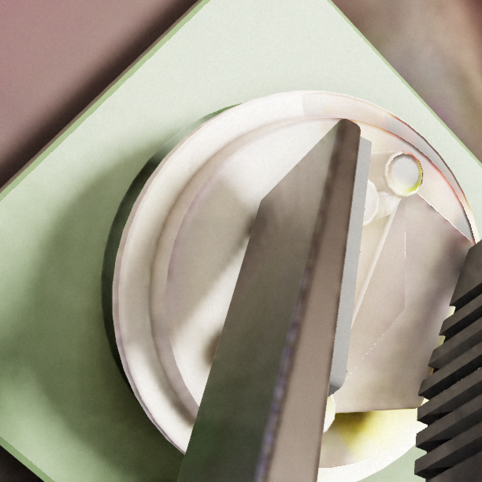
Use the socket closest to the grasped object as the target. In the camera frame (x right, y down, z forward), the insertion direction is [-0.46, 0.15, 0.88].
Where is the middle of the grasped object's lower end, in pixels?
(308, 283)

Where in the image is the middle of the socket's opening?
(284, 275)

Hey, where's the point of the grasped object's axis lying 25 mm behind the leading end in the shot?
(370, 292)

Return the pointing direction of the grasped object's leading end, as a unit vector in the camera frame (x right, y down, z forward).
[-0.46, 0.14, 0.88]

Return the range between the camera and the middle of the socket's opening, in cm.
19.2 cm

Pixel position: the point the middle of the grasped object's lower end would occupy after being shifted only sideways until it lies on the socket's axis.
(330, 280)

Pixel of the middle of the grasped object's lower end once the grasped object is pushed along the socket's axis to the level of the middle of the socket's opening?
(264, 278)

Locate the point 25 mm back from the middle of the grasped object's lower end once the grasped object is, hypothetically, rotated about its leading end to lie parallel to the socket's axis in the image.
(370, 291)

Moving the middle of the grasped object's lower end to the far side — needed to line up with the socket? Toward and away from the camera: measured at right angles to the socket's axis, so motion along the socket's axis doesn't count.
Yes

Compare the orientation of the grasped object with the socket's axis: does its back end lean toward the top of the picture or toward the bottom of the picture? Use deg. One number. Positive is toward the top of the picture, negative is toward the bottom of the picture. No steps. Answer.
0

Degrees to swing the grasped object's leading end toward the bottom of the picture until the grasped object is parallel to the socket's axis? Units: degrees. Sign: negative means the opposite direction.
0
